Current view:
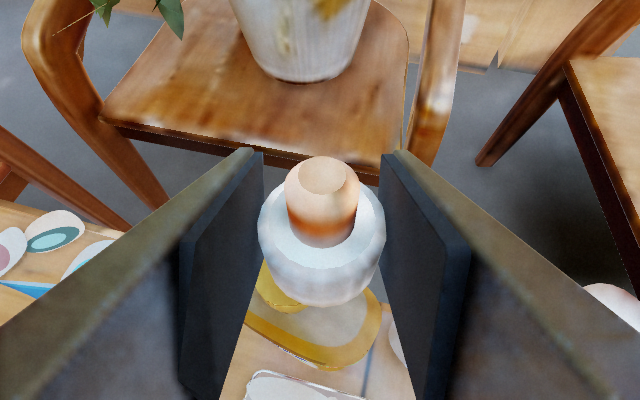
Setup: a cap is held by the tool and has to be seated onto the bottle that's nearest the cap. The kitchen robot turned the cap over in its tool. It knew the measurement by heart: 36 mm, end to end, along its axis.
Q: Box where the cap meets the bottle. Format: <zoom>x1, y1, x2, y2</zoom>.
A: <zoom>160, 140, 420, 400</zoom>
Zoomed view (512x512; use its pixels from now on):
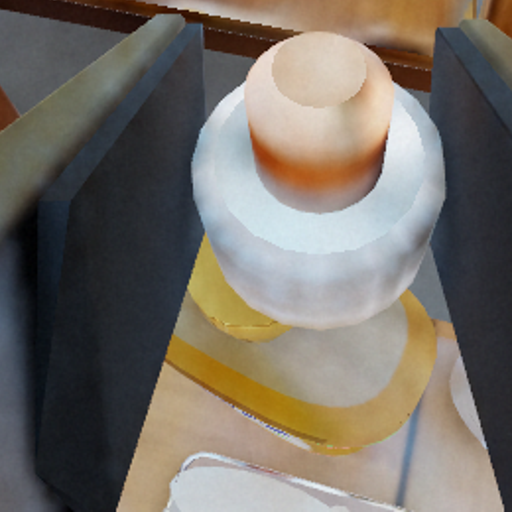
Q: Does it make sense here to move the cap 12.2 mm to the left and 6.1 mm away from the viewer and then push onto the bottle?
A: No. Tilt the cap's upper end 5 degrees toward the viewer, pivoting on its leading end. Then make that move, and slide it straight on.
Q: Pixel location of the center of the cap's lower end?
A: (319,220)
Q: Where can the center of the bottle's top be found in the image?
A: (249,257)
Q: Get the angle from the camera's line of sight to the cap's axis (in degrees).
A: 24 degrees
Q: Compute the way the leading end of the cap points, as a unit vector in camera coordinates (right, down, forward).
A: [0.01, 0.54, 0.84]
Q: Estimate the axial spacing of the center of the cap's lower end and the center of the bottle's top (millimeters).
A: 31.7 mm
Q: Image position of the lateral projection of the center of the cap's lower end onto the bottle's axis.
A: (227,198)
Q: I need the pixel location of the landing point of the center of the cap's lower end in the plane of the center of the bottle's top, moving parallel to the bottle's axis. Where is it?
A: (320,275)
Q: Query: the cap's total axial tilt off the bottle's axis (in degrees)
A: 5 degrees
